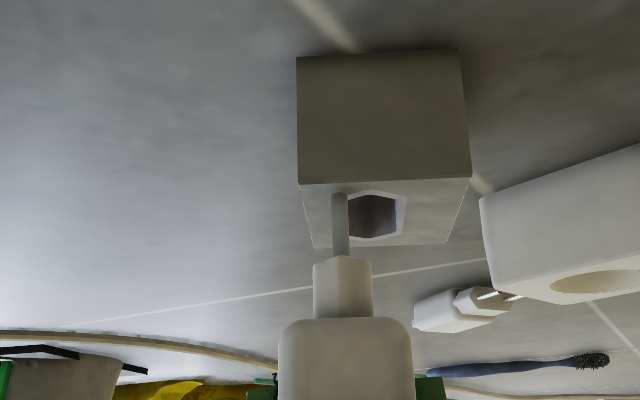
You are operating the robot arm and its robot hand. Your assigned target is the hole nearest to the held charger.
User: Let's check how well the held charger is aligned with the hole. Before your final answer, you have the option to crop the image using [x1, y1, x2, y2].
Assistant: [140, 50, 490, 400]
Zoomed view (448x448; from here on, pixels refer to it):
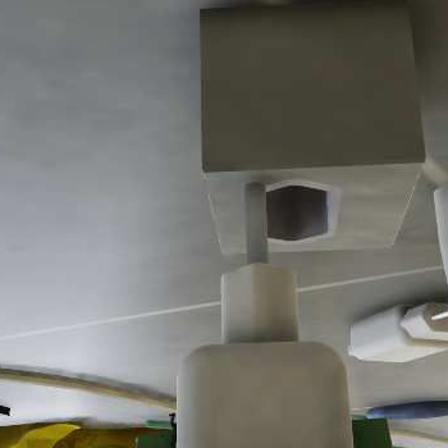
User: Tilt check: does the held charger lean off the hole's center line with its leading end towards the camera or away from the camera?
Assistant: Away
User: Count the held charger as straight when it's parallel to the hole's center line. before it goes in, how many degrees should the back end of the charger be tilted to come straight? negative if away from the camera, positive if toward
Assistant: -6°
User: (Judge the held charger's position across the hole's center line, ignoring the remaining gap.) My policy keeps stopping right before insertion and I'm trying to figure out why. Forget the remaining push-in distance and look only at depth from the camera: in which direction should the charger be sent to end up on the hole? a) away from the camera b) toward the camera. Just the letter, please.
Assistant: a
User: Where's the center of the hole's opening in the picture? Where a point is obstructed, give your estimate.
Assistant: [292, 215]
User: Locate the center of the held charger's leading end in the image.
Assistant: [256, 208]
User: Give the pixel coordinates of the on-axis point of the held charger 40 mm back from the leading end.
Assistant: [264, 416]
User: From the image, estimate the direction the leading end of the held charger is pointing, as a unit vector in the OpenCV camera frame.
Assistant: [-0.02, -0.89, 0.45]
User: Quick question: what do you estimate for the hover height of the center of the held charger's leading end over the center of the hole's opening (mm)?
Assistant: 1.8 mm
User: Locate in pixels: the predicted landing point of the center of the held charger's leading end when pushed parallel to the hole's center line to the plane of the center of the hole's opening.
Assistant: [255, 199]
